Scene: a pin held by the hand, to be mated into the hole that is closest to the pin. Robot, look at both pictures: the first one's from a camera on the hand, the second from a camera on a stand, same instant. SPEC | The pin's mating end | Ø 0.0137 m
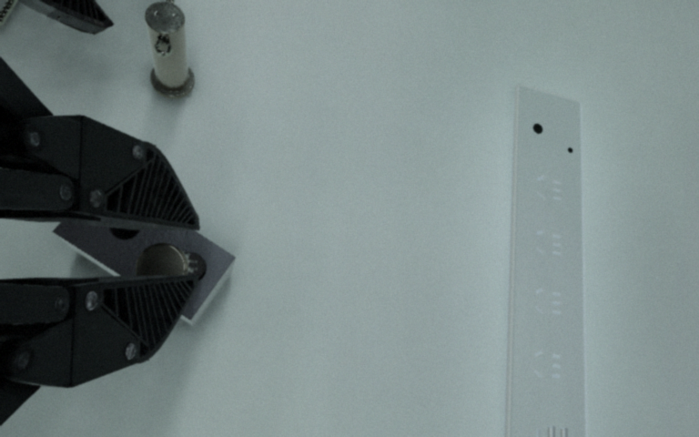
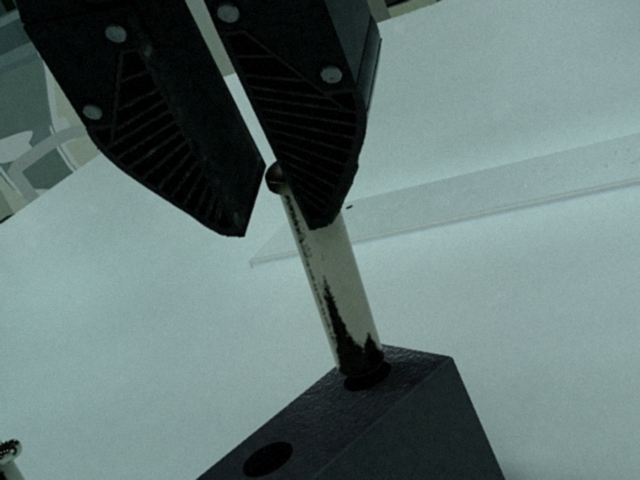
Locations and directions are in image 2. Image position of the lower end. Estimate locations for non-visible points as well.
[361, 362]
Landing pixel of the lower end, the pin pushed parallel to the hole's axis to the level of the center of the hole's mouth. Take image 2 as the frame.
[367, 376]
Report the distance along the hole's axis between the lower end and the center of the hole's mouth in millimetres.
4.6 mm
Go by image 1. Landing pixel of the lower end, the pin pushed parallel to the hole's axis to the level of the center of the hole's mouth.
[191, 268]
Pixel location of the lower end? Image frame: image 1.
[190, 266]
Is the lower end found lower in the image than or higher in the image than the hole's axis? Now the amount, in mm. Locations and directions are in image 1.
0.0 mm
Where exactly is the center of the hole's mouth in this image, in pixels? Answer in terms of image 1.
[191, 268]
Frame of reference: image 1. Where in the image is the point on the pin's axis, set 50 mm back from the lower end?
[169, 267]
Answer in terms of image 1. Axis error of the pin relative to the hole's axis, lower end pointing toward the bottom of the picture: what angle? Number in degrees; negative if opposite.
-11
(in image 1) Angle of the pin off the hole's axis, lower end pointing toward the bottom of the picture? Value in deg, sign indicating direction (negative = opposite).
-11
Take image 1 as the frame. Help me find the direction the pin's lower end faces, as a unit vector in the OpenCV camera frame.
[-0.14, 0.09, 0.99]
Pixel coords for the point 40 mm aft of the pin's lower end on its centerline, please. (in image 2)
[323, 243]
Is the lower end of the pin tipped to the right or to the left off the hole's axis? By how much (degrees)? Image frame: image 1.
right, 7°
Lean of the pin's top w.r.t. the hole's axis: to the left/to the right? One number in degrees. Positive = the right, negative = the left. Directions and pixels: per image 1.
-7
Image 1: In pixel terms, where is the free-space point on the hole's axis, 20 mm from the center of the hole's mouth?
[190, 260]
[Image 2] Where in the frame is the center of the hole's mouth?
[367, 376]
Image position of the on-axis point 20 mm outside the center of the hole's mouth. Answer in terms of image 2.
[339, 316]
